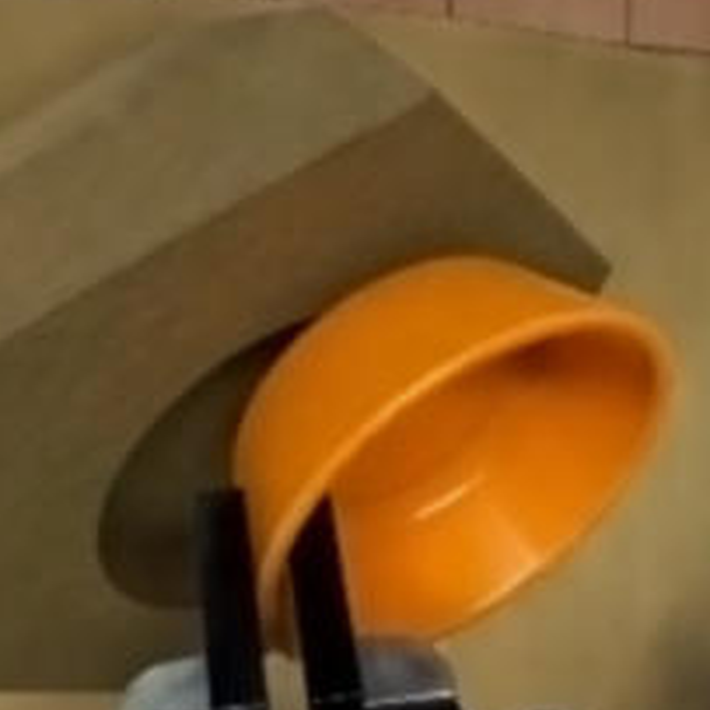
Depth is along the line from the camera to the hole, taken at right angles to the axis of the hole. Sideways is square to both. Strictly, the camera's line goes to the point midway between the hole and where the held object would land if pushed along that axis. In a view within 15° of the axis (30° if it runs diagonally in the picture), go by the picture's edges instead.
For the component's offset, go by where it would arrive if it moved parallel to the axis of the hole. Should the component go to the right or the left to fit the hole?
It should go to the left.

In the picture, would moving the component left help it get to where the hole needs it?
Yes

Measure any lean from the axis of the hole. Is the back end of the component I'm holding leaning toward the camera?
Yes.

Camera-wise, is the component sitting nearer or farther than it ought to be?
nearer

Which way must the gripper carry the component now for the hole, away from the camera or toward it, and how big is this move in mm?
Away from the camera, 4.5 mm.

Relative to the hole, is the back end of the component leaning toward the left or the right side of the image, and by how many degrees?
Toward the left side, 2 degrees
